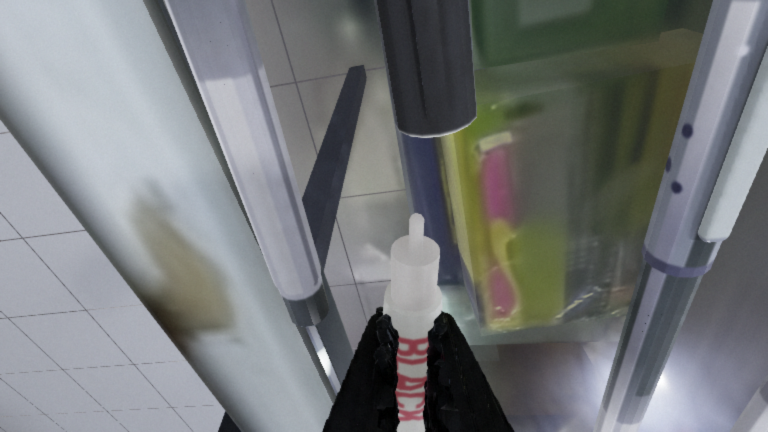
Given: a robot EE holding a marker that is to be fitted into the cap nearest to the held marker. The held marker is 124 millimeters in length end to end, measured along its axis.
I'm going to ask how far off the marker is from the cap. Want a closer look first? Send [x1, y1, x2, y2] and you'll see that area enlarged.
[280, 30, 640, 390]
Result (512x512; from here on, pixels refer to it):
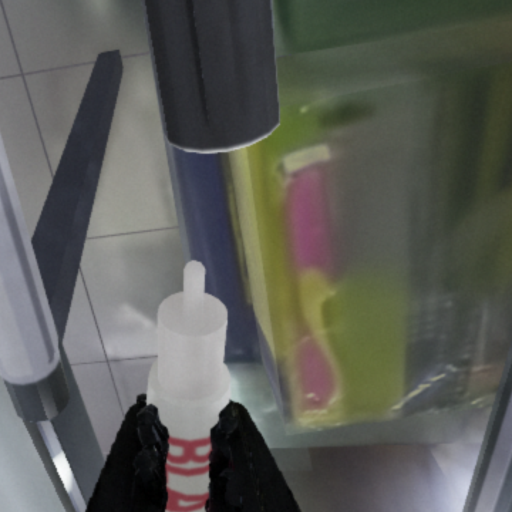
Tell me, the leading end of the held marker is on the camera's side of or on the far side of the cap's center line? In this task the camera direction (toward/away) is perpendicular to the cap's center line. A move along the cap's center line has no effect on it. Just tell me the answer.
Camera's side
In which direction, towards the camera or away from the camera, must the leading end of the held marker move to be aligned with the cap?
Away
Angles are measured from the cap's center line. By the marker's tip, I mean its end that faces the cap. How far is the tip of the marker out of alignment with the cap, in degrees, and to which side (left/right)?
10.3 degrees, right
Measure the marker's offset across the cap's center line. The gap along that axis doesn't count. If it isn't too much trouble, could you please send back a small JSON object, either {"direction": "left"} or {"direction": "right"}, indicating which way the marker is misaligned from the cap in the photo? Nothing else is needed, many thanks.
{"direction": "left"}
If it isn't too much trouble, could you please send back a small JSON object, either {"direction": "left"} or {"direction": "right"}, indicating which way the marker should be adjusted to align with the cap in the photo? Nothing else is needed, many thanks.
{"direction": "right"}
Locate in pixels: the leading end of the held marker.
[194, 262]
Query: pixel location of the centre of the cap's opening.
[222, 128]
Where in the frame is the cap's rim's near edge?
[227, 149]
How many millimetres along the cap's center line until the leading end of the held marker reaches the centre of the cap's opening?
12.5 mm
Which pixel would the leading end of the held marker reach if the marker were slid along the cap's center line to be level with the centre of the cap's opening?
[174, 148]
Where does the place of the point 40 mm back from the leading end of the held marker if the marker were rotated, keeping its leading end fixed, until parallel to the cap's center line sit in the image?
[236, 490]
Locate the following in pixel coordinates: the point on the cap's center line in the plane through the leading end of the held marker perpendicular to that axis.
[236, 242]
